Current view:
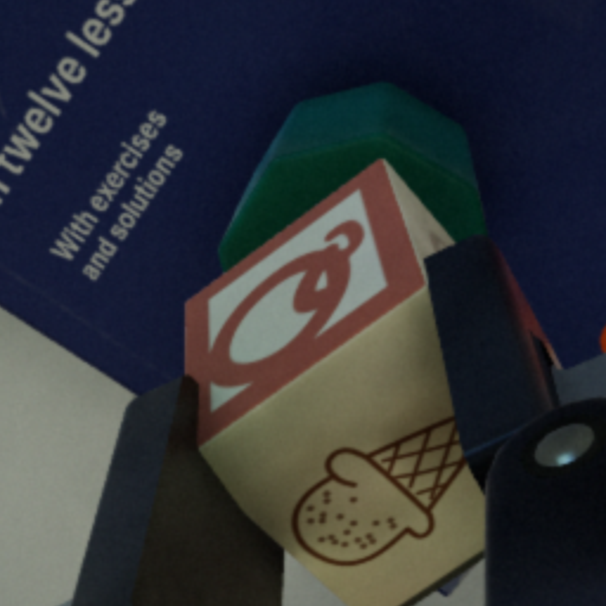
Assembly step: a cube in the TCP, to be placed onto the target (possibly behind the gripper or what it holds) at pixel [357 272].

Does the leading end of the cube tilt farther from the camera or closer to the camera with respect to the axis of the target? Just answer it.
Closer
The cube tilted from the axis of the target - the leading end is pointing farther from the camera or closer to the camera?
Closer
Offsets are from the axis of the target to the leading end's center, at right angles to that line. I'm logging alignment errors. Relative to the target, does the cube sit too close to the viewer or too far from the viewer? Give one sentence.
It sits too close to the viewer.
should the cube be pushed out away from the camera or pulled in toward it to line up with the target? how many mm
pushed out away from the camera, 4.4 mm
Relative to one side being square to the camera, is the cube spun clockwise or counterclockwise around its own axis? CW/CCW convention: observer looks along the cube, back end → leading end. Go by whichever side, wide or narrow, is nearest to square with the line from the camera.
Counterclockwise
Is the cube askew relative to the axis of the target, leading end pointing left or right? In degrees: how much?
10° left
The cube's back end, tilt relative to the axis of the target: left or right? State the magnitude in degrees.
10° right
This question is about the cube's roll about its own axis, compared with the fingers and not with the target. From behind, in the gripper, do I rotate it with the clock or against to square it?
with
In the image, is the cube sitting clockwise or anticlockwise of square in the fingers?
anticlockwise
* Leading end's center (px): [361, 316]
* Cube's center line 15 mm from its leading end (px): [379, 390]
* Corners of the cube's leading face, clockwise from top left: [182, 302], [381, 154], [530, 330], [344, 460]
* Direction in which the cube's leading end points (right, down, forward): [-0.14, -0.42, 0.90]
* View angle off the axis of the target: 20°
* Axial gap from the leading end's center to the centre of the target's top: 28.1 mm
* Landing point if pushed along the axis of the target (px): [367, 243]
